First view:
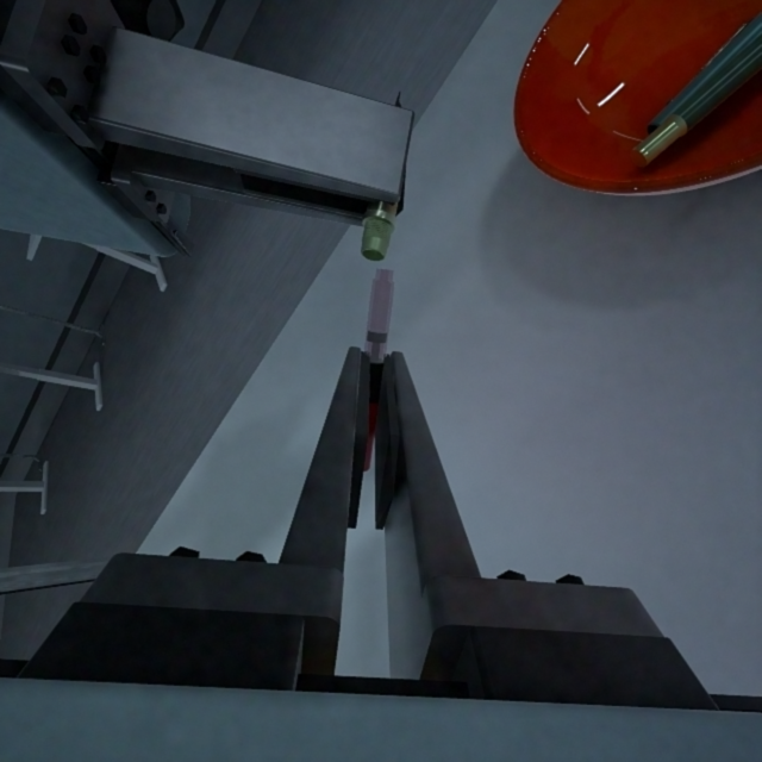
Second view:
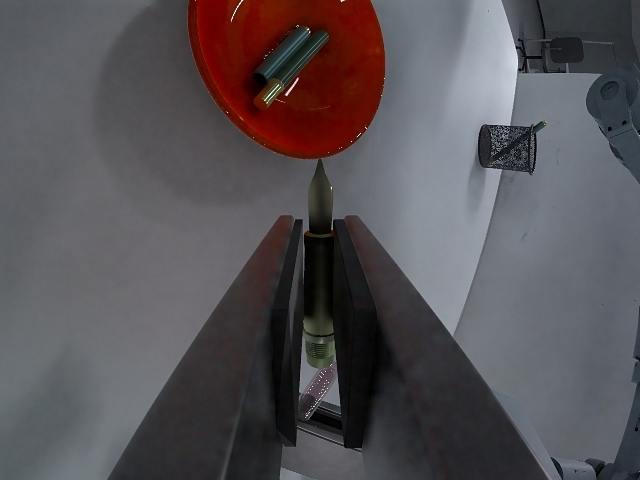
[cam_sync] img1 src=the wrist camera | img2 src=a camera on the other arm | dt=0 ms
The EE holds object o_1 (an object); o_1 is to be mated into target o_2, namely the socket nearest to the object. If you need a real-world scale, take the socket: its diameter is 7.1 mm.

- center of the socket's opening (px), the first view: [372, 255]
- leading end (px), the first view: [385, 269]
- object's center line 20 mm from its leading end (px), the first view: [377, 332]
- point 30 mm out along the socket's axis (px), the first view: [355, 343]
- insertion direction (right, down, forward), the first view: [0.18, -0.98, 0.13]
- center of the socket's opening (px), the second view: [320, 361]
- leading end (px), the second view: [332, 365]
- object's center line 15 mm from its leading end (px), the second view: [314, 393]
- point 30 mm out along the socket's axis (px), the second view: [320, 424]
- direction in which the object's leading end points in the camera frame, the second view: [0.41, -0.85, -0.32]
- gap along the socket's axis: 5.6 mm
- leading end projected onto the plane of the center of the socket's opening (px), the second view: [333, 352]
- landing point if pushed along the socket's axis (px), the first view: [388, 252]

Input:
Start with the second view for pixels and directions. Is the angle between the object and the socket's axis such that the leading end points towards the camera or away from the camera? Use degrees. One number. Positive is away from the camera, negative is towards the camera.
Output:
-4

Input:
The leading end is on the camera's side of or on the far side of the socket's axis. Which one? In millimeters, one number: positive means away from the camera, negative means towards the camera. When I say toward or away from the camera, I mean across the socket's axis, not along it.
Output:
4.8

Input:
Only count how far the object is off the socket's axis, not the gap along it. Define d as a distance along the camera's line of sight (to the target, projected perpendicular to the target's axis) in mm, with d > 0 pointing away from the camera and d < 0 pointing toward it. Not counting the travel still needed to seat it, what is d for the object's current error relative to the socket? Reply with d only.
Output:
4.8

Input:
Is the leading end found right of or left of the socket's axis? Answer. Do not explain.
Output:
right

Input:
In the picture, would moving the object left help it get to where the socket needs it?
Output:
Yes

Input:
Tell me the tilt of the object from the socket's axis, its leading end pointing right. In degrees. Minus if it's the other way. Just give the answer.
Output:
24

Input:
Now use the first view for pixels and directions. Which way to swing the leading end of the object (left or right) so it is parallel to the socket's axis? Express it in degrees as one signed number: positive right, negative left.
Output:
5
